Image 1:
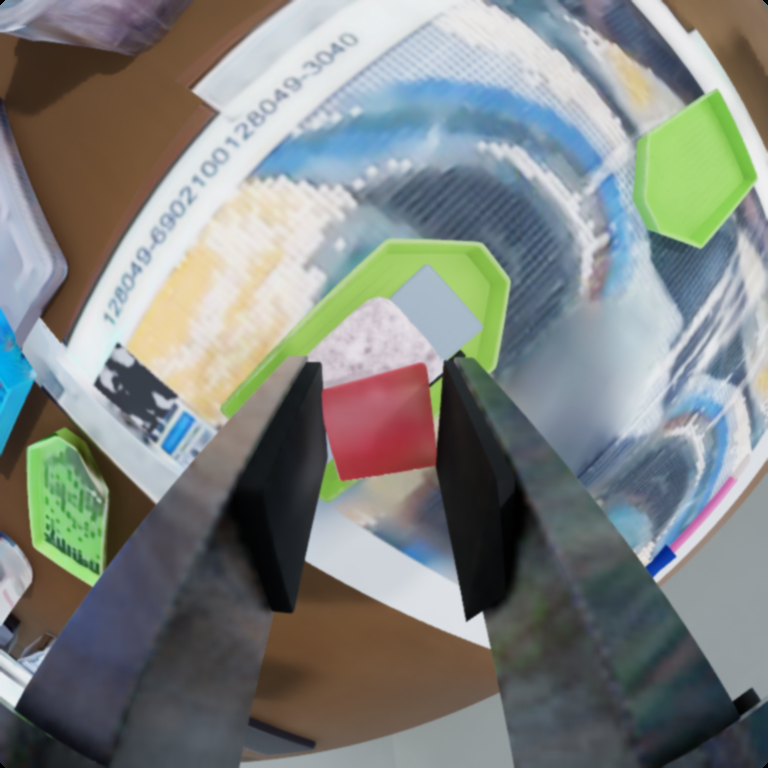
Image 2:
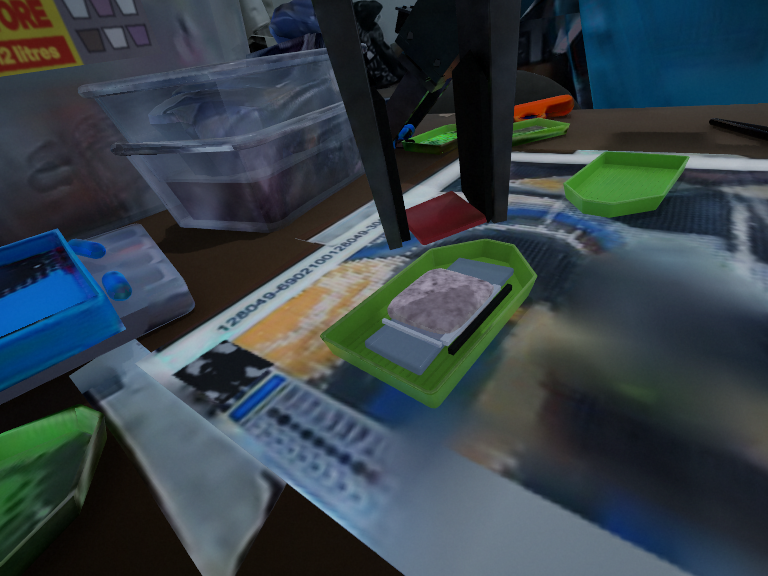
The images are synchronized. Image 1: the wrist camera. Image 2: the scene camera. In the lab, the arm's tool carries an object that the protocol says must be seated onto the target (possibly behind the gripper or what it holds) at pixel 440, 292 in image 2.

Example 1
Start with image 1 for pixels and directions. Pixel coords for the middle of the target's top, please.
(370, 371)

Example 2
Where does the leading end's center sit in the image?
(379, 423)

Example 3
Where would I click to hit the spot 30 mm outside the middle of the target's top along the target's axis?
(377, 413)

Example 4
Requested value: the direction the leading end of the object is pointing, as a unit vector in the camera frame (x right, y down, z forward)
[-0.01, -0.39, 0.92]

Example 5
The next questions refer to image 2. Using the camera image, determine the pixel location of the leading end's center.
(439, 218)

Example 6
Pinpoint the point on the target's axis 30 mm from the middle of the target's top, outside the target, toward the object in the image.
(436, 218)

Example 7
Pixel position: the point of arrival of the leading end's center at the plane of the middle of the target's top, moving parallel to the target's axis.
(443, 295)

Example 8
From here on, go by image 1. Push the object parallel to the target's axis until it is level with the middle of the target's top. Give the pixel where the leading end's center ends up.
(371, 379)

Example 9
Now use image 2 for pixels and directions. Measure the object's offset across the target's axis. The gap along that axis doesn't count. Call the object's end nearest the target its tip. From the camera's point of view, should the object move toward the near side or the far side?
Toward the far side.

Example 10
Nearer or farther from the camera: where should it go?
farther

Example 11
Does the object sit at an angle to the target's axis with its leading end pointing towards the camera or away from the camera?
Away

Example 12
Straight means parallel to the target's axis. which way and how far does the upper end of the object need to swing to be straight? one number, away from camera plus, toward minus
+5°

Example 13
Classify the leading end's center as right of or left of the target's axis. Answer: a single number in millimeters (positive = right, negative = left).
0.8

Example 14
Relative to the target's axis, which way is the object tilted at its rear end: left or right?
Left

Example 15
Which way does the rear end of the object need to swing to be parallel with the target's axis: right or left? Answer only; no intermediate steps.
Right
